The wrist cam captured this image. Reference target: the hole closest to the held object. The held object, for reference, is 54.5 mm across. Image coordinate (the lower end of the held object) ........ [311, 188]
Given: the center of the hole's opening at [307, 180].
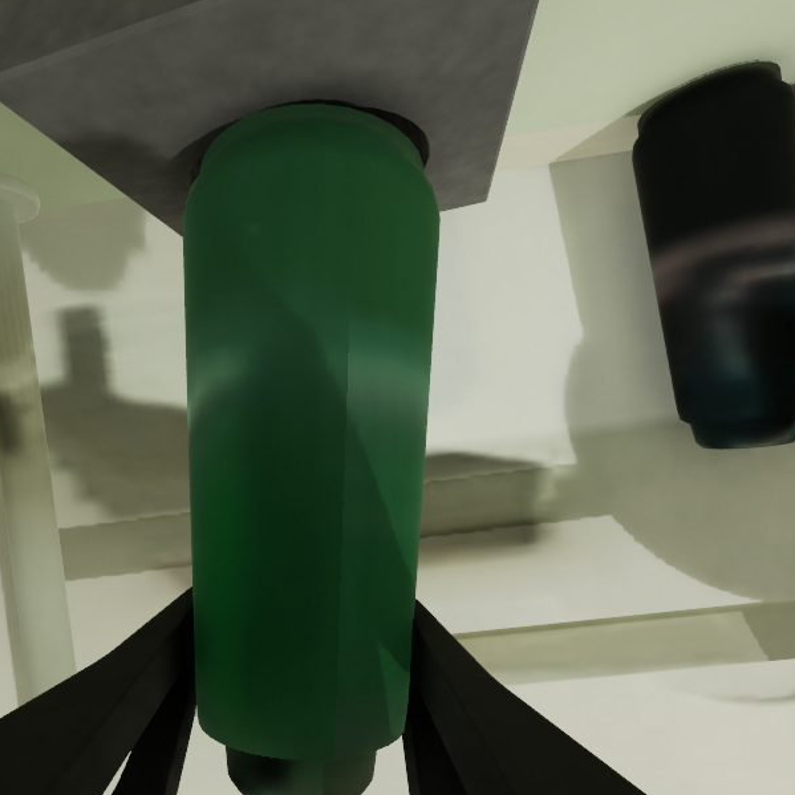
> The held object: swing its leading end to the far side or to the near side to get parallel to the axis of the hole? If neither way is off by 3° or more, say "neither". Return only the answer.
near side
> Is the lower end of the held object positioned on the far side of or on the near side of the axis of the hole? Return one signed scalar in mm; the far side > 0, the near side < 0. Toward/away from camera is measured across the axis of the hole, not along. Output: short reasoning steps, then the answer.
Leading end at [311, 188], hole at [307, 180]
Gap along the axis ≈ 5.4 mm
Pushed straight in, it lands at [308, 164]
Its miss has a component of 16.2 px to the near side
Scale that way ≈ 2.12 px/mm
Offset = 16.2 / 2.12 = 7.6 mm
So: -7.6
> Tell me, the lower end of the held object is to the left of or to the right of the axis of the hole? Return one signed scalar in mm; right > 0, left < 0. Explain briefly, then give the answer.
Leading end at [311, 188], hole at [307, 180]
Gap along the axis ≈ 5.4 mm
Pushed straight in, it lands at [308, 164]
Its miss has a component of 2.4 px right
Scale that way ≈ 4.4 px/mm
Offset = 2.4 / 4.4 = 0.5 mm
So: 0.5
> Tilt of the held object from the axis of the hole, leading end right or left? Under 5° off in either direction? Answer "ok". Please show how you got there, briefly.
Leading end at [311, 188]
50 mm back along its center line: [307, 409]
If it were straight, that would be at [340, 412]
The difference has a component of 32.0 px left
At about 4.68 px/mm, that's 32.0 / 4.68 = 6.8 mm
Its tail end leans asin(6.8 / 50) = 8° that way, so its leading end points right
So: right
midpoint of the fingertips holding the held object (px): [301, 615]
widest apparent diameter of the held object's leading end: 224 px
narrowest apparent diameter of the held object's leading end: 140 px
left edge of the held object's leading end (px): [204, 193]
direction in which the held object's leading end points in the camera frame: [0.02, -0.99, 0.16]
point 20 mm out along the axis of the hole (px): [319, 265]
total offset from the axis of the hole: 7.7 mm
